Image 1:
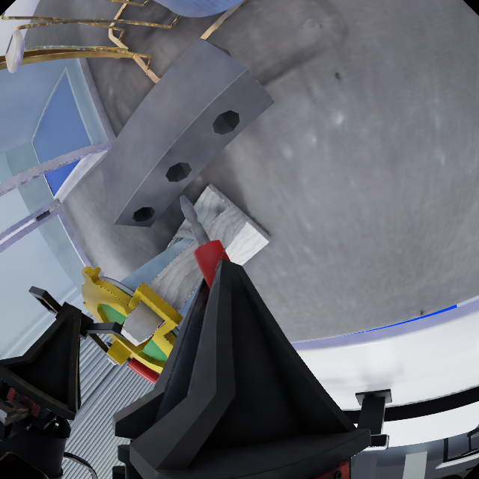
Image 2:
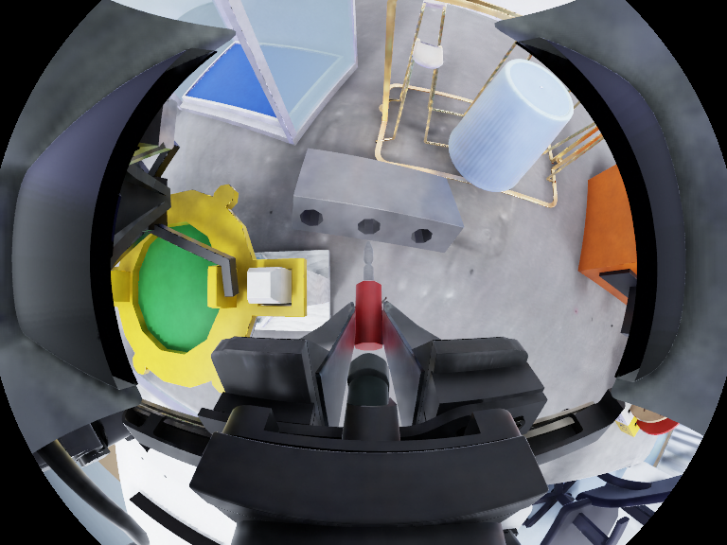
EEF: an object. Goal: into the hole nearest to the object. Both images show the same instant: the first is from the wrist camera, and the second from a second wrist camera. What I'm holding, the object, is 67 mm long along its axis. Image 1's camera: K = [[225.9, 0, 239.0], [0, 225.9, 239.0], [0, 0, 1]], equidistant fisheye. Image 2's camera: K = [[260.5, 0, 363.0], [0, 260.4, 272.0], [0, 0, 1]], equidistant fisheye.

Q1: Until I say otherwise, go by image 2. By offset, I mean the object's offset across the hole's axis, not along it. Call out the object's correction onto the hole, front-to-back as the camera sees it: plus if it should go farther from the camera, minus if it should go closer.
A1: +5.0 mm
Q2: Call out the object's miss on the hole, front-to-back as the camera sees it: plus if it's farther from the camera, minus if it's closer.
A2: -5.0 mm
